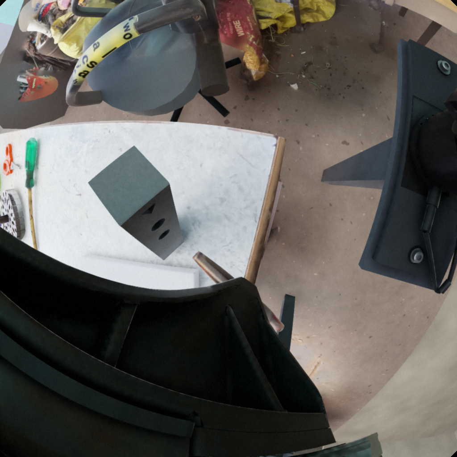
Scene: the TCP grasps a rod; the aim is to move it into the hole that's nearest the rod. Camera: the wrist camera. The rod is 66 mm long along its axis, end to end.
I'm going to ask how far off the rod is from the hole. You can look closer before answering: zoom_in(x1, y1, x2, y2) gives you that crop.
zoom_in(140, 170, 260, 290)
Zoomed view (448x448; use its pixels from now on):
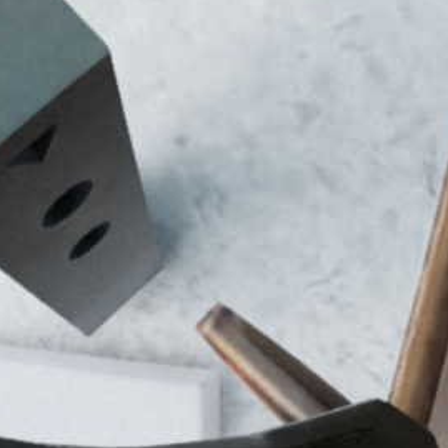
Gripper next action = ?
Tilt the rod's back end 4° to the left and 7° nearer to the camera, pivoting on its leading end. Shift the rod 3.9 mm to the left and 2.0 mm further from the camera. Then push it straight in.
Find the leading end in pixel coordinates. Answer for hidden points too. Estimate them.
(206, 314)
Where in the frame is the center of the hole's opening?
(67, 203)
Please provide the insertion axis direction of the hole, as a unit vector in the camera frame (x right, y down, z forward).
[-0.70, -0.71, 0.08]
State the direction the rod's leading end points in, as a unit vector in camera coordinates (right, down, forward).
[-0.73, -0.68, -0.06]
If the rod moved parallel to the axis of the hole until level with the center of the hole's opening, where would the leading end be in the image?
(84, 182)
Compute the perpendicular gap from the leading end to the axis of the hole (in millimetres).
4.4 mm
